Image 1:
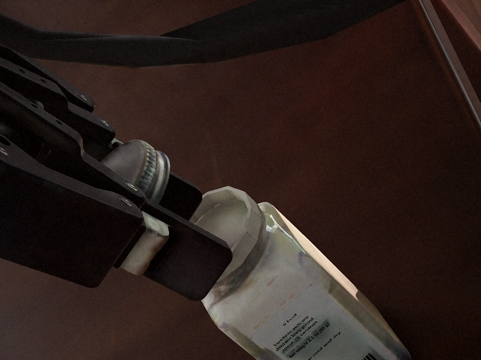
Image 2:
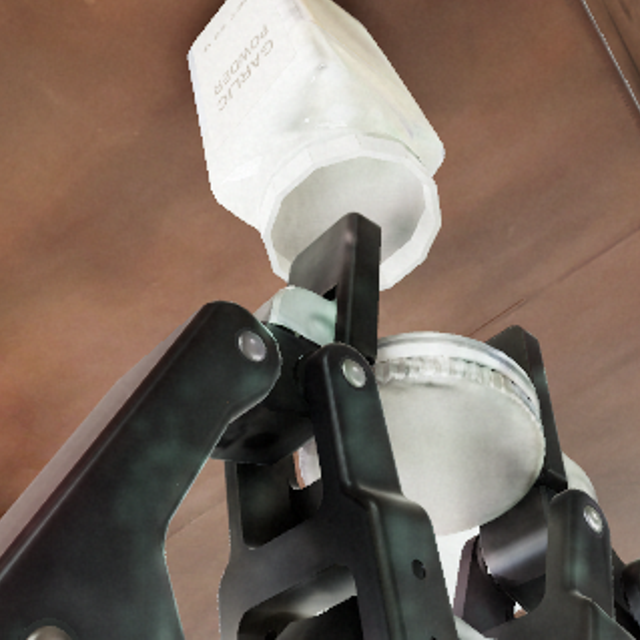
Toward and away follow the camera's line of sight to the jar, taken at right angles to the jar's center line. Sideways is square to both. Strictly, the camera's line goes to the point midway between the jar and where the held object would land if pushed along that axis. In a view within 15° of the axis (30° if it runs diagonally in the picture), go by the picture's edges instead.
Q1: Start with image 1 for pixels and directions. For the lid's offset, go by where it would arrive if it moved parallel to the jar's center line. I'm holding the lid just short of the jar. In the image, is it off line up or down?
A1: down
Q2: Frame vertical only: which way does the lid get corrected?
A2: Toward the top
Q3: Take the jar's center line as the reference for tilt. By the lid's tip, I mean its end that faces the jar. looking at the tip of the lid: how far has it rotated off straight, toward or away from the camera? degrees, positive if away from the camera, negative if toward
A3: -11°
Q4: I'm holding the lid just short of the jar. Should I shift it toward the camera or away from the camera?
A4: I should shift it away from the camera.
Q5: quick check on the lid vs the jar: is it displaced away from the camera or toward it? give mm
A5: toward the camera, 10.0 mm
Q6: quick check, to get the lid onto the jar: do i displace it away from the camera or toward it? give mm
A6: away from the camera, 10.0 mm
